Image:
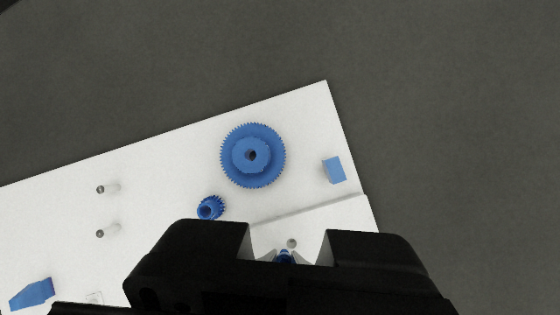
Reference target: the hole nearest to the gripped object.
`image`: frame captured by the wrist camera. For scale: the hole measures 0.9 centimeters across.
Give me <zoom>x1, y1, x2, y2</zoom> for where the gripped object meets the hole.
<zoom>250, 210, 350, 310</zoom>
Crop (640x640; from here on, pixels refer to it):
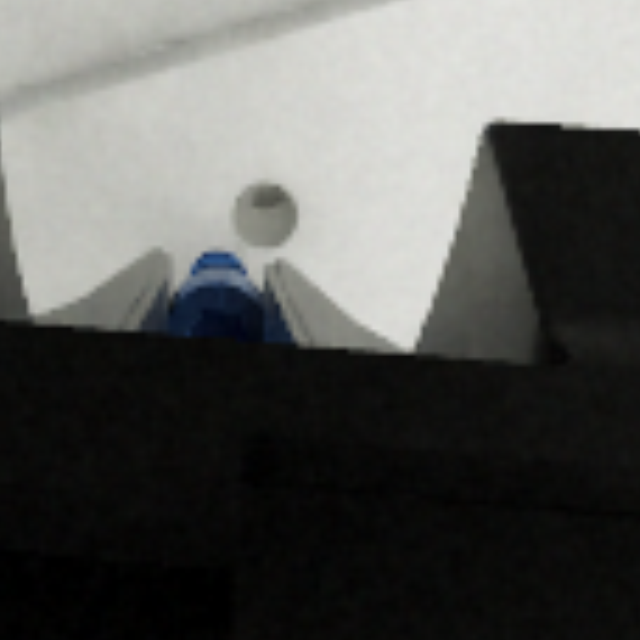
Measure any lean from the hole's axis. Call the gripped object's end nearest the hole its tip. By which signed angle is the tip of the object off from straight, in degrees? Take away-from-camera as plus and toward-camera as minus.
+12°
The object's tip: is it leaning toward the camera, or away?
away
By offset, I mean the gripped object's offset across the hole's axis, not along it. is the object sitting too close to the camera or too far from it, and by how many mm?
too far from the camera, 7.2 mm
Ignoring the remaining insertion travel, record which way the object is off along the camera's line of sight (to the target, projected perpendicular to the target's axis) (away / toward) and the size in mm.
Away, 7.2 mm
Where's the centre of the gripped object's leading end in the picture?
[218, 281]
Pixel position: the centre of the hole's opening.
[264, 216]
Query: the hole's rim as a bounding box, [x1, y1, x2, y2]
[232, 182, 297, 249]
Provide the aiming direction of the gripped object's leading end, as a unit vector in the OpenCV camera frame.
[0.04, 0.24, 0.97]
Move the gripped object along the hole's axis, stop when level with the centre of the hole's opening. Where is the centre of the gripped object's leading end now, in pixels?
[219, 266]
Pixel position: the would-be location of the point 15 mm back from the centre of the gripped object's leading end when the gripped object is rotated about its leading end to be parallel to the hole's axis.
[214, 336]
